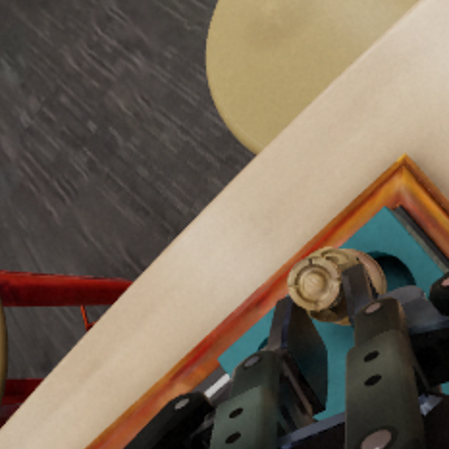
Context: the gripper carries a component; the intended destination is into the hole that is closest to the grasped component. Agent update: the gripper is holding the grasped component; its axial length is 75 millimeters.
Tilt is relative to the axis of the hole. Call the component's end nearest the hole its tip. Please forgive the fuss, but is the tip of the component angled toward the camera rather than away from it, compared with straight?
No

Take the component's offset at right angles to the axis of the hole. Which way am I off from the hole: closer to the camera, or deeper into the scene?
Deeper into the scene.
